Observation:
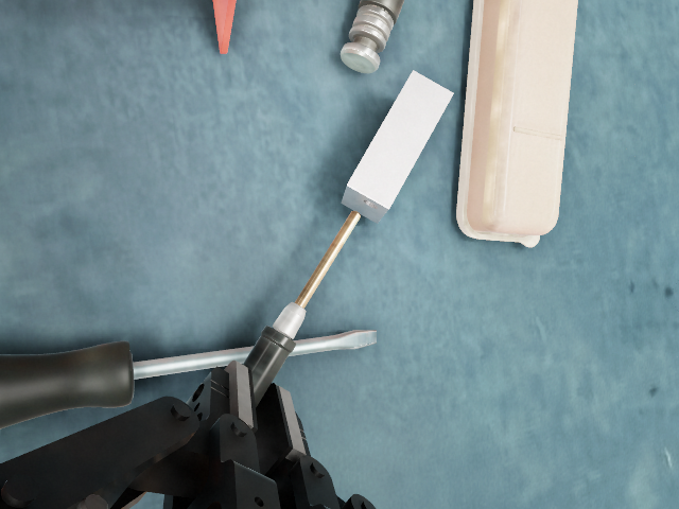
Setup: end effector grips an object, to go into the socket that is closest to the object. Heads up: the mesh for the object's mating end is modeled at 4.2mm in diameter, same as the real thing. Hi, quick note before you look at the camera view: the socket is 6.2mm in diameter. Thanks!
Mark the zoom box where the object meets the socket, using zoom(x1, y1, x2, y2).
zoom(290, 170, 400, 280)
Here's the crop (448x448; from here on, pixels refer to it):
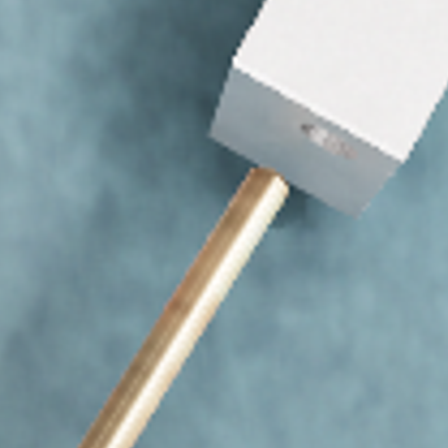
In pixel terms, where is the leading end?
(275, 172)
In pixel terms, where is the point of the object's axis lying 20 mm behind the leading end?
(170, 340)
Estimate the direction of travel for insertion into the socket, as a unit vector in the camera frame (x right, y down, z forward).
[0.49, -0.86, 0.15]
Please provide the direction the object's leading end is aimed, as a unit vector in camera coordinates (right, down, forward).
[0.51, -0.83, 0.24]
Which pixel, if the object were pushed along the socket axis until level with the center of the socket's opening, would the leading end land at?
(295, 137)
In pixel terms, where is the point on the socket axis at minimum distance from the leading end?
(308, 177)
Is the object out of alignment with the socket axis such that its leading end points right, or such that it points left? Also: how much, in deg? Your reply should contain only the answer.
2° right
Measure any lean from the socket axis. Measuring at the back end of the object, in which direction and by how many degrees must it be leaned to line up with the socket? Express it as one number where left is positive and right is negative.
-2°
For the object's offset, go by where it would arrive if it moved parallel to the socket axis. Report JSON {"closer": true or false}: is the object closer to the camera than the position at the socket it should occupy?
{"closer": false}
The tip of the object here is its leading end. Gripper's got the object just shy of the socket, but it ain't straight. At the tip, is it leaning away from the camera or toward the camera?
Away
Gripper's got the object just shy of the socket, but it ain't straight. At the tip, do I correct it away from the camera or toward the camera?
Toward
